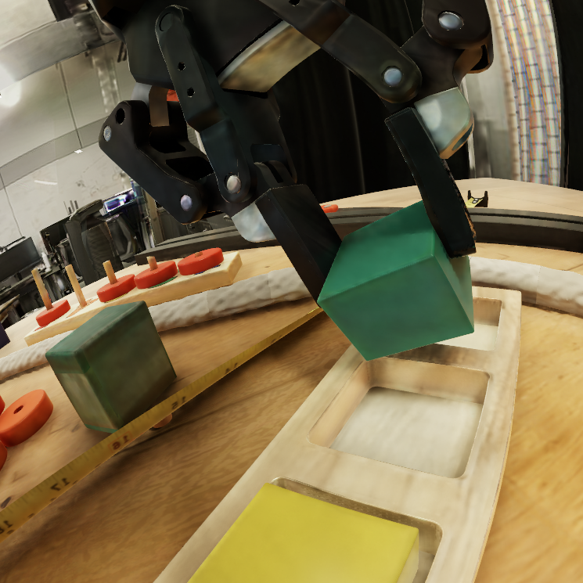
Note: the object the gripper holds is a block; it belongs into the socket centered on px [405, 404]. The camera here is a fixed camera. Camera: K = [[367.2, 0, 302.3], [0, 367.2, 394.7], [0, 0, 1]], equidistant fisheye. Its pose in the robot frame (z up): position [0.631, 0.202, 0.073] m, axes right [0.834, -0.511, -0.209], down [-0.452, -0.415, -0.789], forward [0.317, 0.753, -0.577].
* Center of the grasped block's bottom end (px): (421, 307)
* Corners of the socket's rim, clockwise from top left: (367, 354), (491, 372), (462, 481), (301, 441)
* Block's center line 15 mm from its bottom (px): (396, 267)
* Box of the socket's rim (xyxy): [301, 354, 491, 481]
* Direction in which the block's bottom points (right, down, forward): [0.61, 0.58, 0.53]
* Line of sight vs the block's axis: 56.7°
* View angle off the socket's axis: 50.8°
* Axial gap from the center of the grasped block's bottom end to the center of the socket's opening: 13.8 mm
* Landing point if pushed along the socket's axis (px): (423, 348)
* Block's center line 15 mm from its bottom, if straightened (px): (418, 257)
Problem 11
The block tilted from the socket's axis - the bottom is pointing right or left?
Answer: Right
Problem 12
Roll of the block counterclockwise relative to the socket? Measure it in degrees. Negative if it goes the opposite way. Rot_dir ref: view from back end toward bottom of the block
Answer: 7.2
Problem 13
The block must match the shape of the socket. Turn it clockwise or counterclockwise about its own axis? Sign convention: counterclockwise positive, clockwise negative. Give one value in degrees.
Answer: -7.2
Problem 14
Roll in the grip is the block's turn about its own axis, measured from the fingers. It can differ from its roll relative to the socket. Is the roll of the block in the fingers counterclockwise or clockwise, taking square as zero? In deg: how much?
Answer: 1.3° clockwise
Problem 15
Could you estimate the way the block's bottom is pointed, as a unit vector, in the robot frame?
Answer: [0.42, -0.15, -0.89]
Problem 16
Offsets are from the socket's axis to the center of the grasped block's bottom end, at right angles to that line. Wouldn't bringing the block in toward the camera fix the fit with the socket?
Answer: Yes
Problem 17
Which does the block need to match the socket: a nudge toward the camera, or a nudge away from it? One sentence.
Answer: It needs a nudge toward the camera.
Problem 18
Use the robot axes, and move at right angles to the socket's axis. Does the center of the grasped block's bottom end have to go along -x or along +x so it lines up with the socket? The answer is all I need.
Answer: -x
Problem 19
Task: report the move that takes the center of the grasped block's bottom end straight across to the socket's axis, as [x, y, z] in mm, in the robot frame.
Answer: [-23.0, -15.2, 0.0]
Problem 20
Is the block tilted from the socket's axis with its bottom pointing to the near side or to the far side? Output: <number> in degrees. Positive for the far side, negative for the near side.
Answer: 11.7
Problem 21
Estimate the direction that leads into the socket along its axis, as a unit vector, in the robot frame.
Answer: [0.00, 0.00, -1.00]
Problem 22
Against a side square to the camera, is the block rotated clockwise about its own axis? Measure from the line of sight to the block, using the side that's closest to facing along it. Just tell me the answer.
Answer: Yes
